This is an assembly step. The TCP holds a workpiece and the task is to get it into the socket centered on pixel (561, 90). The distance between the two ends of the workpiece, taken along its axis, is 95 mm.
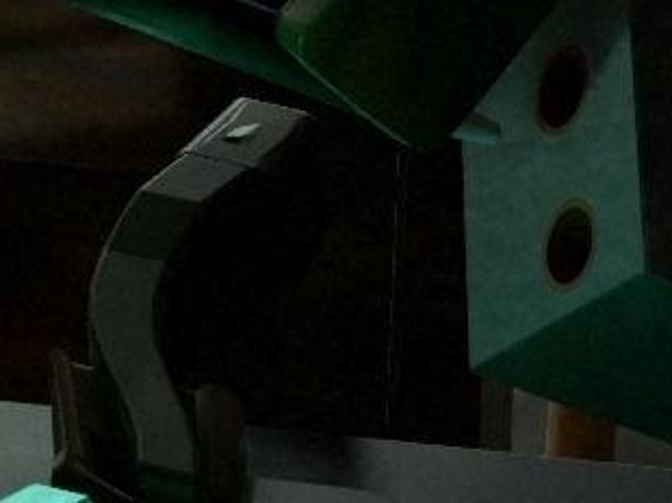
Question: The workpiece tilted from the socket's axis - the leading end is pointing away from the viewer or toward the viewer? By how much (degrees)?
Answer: Toward, 1 degree

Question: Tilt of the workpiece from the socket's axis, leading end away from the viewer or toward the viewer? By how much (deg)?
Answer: Toward, 1 degree

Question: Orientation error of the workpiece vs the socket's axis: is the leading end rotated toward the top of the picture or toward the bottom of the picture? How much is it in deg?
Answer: Up, 1 degree

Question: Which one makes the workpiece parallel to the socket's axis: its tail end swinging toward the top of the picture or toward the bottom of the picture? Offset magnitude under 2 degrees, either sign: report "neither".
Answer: neither

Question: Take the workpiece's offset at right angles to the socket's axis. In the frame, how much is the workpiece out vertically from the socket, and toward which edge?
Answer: 6.9 mm, toward the bottom edge
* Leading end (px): (496, 133)
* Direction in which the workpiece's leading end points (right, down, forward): [0.81, 0.32, 0.49]
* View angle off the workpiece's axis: 56 degrees
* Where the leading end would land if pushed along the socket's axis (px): (539, 150)
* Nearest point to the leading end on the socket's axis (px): (518, 72)
